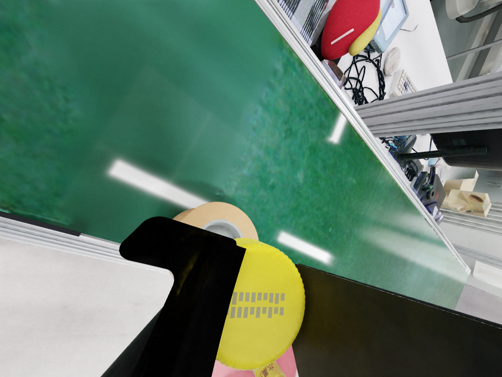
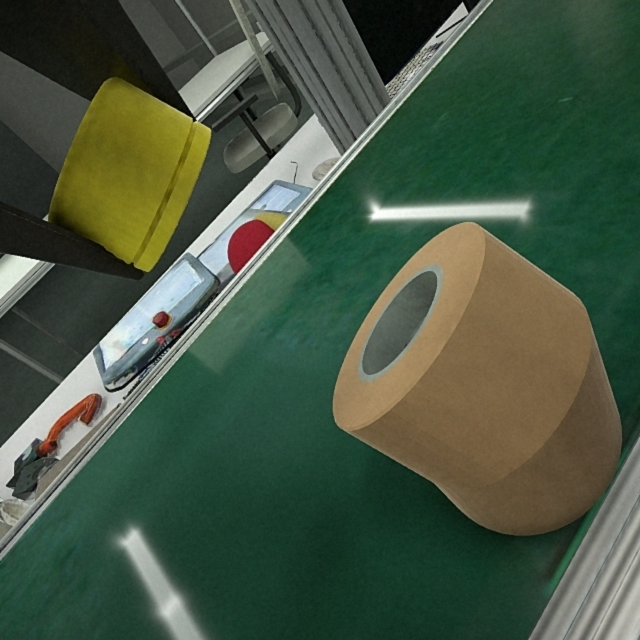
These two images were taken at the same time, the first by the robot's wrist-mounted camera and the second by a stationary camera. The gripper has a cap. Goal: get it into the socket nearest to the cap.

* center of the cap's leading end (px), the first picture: (241, 281)
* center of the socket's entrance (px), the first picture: (221, 245)
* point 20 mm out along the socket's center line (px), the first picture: (233, 242)
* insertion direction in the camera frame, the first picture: [-0.50, 0.34, 0.79]
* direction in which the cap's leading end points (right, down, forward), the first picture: [-0.26, 0.18, 0.95]
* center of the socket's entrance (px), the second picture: (397, 322)
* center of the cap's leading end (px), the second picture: (177, 201)
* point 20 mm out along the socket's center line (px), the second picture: (338, 283)
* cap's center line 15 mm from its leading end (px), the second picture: (102, 164)
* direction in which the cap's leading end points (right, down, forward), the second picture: [0.82, 0.35, 0.45]
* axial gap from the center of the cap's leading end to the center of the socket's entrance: 61.4 mm
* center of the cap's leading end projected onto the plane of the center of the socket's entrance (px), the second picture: (415, 353)
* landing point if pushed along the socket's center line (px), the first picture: (197, 274)
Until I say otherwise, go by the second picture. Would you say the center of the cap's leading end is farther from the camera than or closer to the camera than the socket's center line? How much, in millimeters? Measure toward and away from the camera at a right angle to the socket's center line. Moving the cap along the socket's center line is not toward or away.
closer, 23.9 mm
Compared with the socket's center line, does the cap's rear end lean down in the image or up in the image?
down
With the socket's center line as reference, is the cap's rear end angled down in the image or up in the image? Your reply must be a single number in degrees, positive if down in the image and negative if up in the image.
6.7
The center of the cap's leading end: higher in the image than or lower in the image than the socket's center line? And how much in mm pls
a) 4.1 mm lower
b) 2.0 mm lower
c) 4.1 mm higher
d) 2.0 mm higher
a
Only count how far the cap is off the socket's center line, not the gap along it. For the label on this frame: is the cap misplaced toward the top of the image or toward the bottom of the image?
Bottom
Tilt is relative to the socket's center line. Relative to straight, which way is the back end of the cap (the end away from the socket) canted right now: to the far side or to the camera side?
Camera side
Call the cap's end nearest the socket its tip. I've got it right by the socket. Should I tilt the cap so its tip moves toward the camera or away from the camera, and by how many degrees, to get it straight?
Tip toward the camera, 17.9°
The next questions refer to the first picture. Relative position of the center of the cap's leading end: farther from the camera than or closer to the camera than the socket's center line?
closer
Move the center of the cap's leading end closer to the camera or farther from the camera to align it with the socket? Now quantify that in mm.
farther, 16.9 mm
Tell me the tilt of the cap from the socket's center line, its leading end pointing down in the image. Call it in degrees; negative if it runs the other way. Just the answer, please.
-10.8
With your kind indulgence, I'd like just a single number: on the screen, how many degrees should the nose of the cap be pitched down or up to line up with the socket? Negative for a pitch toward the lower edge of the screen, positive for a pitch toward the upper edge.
-10.8°
